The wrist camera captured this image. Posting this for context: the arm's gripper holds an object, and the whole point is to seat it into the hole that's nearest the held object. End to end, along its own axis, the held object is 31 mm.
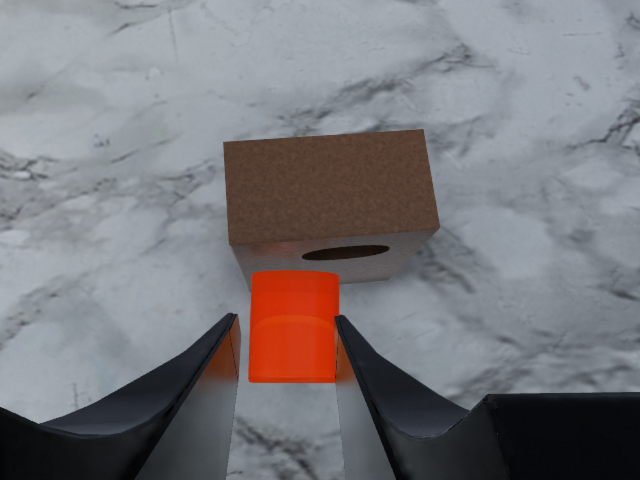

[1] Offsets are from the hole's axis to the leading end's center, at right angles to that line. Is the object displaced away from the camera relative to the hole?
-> No

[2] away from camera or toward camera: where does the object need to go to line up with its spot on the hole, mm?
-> away from camera, 5.6 mm

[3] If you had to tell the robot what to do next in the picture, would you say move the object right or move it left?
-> I'd say move it right.

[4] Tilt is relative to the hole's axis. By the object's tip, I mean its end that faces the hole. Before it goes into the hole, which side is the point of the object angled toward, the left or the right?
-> It's angled toward the right.

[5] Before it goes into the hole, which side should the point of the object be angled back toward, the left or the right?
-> It should be angled back toward the left.
